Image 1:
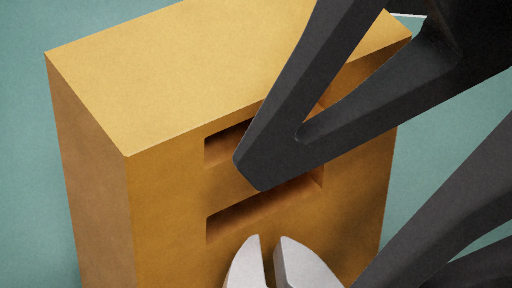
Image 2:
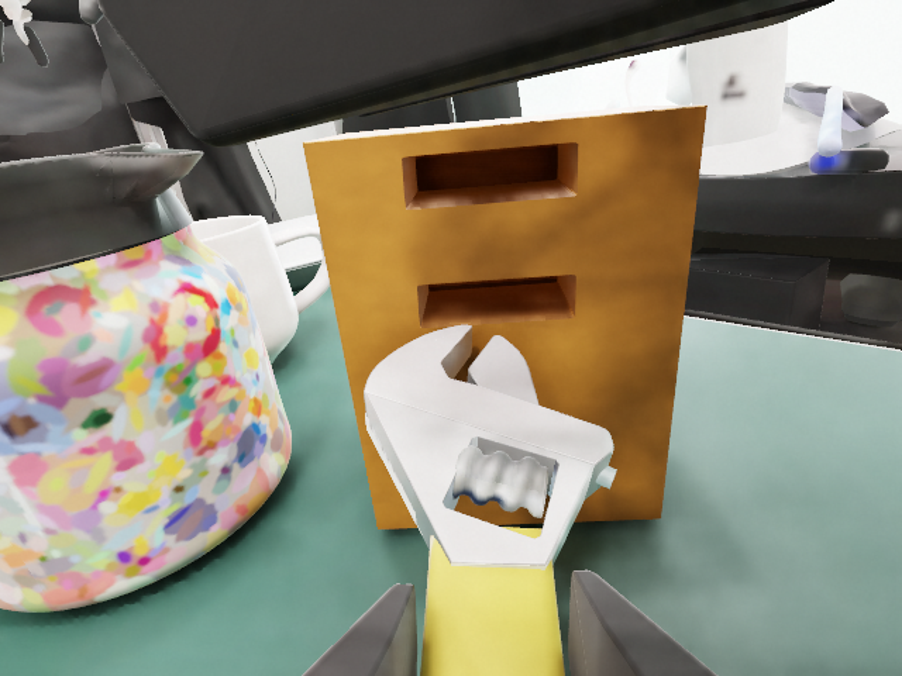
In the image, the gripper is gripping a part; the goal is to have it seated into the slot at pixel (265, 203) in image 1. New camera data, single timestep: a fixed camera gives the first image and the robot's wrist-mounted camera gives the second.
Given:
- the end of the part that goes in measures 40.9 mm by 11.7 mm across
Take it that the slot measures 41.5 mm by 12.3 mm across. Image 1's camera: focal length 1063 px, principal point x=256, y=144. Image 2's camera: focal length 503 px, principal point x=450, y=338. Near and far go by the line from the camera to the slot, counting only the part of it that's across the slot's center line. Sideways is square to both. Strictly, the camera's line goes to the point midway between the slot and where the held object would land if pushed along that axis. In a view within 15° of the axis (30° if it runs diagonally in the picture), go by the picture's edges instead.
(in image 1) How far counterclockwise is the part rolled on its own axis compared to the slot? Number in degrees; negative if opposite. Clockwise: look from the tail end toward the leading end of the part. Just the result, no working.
-6
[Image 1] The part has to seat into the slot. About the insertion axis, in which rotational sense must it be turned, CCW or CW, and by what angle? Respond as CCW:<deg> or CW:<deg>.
CCW:6
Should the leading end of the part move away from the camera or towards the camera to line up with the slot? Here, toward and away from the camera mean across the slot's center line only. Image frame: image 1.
Towards
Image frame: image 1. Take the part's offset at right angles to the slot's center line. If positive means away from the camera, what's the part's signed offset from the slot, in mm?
+3 mm
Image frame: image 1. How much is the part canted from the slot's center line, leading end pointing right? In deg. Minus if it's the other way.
7
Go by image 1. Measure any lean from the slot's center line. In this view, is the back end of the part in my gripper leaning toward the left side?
Yes
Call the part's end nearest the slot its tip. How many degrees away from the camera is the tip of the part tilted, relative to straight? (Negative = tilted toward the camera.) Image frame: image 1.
-11°
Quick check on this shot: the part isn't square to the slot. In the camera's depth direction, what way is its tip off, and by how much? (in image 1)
Toward the camera, 11°
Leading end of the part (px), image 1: x=245, y=244
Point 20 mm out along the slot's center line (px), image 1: x=304, y=248
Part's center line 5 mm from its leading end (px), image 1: x=254, y=258
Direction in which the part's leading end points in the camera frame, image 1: [-0.51, -0.75, 0.42]
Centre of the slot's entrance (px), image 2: x=496, y=302
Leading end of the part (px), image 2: x=460, y=338
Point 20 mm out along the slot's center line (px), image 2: x=499, y=333
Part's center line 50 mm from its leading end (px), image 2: x=454, y=505
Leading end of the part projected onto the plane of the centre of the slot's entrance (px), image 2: x=460, y=331
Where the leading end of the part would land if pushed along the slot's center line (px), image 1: x=237, y=234
